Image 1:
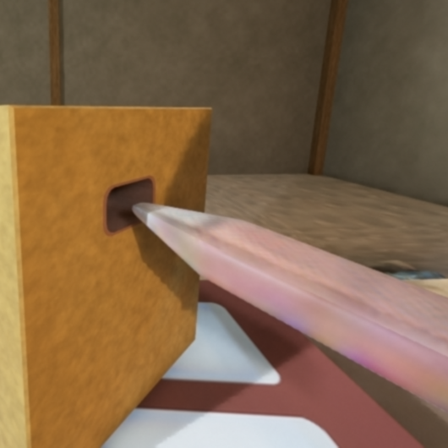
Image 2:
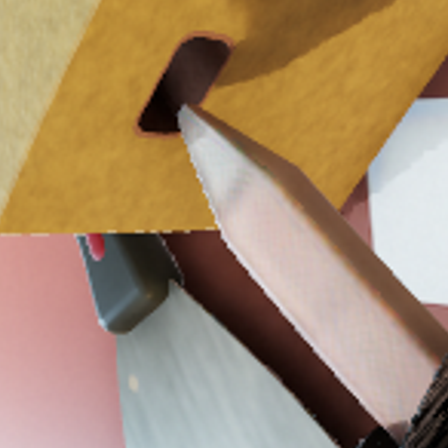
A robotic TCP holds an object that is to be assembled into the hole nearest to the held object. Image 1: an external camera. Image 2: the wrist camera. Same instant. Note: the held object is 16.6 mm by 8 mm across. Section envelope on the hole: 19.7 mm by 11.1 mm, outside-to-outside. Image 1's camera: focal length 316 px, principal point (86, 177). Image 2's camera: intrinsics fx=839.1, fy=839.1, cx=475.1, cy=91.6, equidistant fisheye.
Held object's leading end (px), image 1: (135, 206)
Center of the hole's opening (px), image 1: (131, 204)
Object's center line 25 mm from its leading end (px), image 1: (239, 254)
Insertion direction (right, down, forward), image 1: [-0.72, -0.14, 0.68]
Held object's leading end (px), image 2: (182, 108)
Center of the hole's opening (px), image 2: (183, 87)
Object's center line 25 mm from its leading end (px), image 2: (274, 220)
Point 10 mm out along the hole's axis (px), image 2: (213, 125)
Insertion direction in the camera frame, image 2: [-0.66, -0.61, 0.44]
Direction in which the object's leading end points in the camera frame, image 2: [-0.68, -0.67, 0.29]
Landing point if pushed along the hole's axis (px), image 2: (175, 97)
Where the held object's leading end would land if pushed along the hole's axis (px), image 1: (126, 204)
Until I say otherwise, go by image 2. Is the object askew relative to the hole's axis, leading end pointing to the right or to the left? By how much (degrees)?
1 degree left
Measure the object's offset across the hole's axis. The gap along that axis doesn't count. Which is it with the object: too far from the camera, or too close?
Too far from the camera, 0.8 mm.
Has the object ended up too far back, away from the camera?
Yes
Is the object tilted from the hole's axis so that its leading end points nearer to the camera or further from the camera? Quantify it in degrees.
9 degrees nearer
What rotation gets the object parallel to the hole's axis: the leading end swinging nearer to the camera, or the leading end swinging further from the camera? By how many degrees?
9 degrees further
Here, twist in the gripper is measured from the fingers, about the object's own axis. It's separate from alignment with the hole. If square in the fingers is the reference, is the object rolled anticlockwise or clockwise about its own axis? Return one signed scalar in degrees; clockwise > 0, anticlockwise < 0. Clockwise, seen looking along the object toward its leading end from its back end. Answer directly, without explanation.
-4
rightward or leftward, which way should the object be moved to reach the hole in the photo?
rightward
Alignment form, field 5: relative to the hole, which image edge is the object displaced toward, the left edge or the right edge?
Left edge
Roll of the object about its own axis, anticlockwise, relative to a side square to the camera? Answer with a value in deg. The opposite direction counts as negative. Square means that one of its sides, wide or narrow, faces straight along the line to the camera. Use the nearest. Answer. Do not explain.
35
